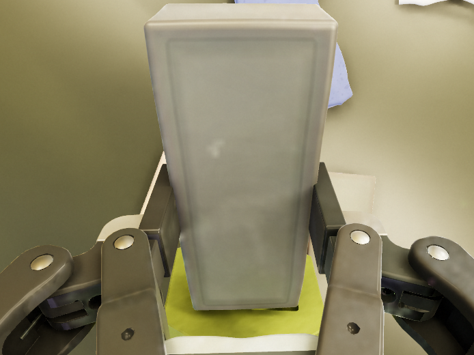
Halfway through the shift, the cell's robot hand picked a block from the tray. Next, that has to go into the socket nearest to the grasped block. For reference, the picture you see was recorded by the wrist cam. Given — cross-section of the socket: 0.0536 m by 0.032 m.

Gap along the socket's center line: 8.8 mm
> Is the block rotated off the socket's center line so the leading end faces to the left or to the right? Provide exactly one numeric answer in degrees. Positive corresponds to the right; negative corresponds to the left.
+7
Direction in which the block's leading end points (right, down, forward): [-0.01, 0.81, 0.59]
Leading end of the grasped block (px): [245, 284]
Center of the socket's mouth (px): [246, 283]
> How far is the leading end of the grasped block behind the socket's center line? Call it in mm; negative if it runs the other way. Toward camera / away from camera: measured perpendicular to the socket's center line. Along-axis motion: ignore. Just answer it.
-8.0
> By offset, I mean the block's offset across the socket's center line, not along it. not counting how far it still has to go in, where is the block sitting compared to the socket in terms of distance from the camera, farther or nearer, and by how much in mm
nearer, 8.0 mm
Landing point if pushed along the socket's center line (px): [243, 295]
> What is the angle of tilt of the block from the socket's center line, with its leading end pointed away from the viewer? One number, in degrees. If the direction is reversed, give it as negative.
+4
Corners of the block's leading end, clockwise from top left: [199, 262], [291, 260], [298, 309], [193, 312]
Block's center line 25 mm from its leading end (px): [245, 251]
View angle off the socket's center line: 40 degrees
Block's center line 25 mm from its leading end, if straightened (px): [251, 249]
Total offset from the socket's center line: 8.1 mm
